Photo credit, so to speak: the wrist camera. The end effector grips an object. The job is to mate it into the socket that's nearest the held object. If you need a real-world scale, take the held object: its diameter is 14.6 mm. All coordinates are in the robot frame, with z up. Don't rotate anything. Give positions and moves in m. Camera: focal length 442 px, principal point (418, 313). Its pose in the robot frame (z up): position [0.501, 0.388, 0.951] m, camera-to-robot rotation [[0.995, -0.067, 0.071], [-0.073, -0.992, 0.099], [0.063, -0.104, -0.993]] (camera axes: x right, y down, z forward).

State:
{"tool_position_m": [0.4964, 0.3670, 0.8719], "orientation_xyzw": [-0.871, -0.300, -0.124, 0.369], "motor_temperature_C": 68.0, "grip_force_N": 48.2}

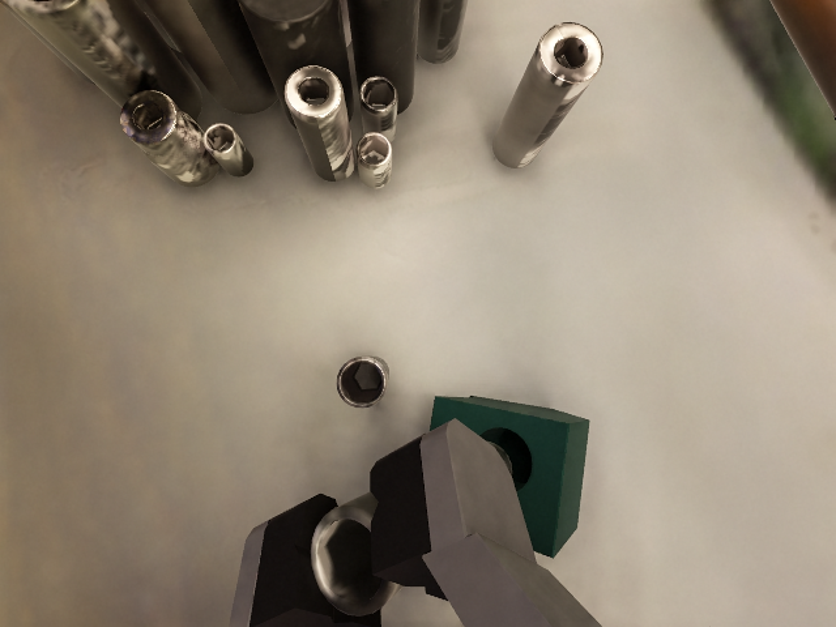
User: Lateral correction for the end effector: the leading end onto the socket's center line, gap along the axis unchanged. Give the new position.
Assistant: [0.4995, 0.3690, 0.8736]
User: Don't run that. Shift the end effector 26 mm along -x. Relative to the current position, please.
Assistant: [-0.0260, 0.0000, 0.0000]
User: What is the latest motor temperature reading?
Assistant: 68.0 C
